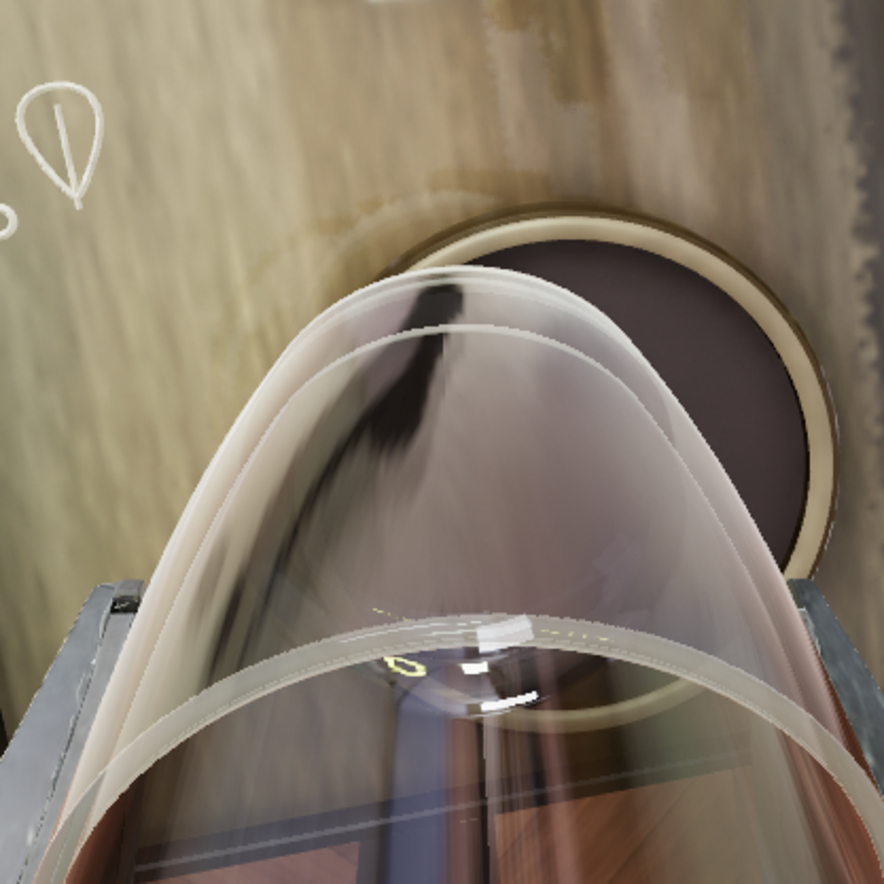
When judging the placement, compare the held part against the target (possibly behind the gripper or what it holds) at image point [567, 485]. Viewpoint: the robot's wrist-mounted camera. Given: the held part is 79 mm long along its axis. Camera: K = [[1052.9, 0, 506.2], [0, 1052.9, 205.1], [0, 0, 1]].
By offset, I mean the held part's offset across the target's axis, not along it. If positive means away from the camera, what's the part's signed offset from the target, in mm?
-14.5 mm
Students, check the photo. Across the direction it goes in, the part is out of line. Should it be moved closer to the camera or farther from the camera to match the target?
Farther
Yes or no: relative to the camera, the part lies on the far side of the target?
No
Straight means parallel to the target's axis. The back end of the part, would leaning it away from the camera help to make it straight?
No
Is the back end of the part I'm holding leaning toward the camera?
No.
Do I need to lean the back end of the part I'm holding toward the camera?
Yes.
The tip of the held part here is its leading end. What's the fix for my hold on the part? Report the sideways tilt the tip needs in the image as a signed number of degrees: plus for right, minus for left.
-2°
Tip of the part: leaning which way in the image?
Right
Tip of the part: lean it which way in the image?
Left
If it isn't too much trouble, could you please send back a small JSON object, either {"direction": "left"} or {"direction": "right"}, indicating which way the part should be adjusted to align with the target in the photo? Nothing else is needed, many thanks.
{"direction": "right"}
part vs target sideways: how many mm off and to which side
15.6 mm, left
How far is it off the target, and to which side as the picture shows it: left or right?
15.6 mm to the left
